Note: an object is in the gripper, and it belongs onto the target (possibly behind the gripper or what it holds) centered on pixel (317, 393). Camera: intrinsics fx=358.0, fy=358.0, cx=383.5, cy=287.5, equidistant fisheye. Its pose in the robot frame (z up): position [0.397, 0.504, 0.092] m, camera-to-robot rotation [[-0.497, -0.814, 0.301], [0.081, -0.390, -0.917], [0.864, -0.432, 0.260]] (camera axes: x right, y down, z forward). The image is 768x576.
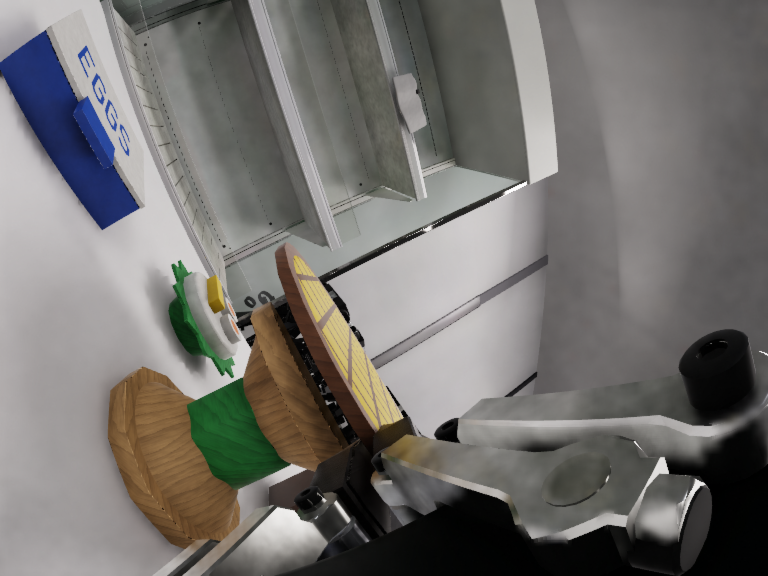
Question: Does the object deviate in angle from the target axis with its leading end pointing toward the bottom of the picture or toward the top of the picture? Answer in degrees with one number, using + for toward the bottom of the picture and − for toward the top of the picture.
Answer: 2
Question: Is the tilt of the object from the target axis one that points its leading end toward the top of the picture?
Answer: no
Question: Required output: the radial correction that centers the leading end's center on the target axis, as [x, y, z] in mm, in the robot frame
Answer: [4.3, 13.0, 0.0]
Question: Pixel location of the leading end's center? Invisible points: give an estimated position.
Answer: [361, 383]
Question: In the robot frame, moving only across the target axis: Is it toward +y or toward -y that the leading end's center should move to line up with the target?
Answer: +y
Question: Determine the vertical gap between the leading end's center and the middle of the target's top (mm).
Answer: 22.1 mm
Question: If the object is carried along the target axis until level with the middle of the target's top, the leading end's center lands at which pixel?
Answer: [324, 403]
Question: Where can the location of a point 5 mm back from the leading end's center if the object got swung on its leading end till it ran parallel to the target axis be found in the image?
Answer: [370, 379]
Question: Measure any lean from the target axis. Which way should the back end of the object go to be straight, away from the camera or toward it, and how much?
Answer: Away from the camera, 11 degrees.
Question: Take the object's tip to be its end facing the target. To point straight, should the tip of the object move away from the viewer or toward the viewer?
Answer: toward
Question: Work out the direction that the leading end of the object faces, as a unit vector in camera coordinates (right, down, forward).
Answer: [-0.86, 0.50, -0.07]
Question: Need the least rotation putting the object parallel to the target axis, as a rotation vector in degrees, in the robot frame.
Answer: [11, 0, 0]
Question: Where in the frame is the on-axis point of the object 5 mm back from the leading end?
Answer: [370, 379]
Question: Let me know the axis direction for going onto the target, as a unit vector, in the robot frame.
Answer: [0.00, 0.00, -1.00]
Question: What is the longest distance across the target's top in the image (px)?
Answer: 207 px
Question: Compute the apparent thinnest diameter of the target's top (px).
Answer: 8 px
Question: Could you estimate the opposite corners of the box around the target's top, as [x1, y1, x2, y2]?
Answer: [270, 301, 368, 484]
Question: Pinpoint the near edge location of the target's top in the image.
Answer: [311, 394]
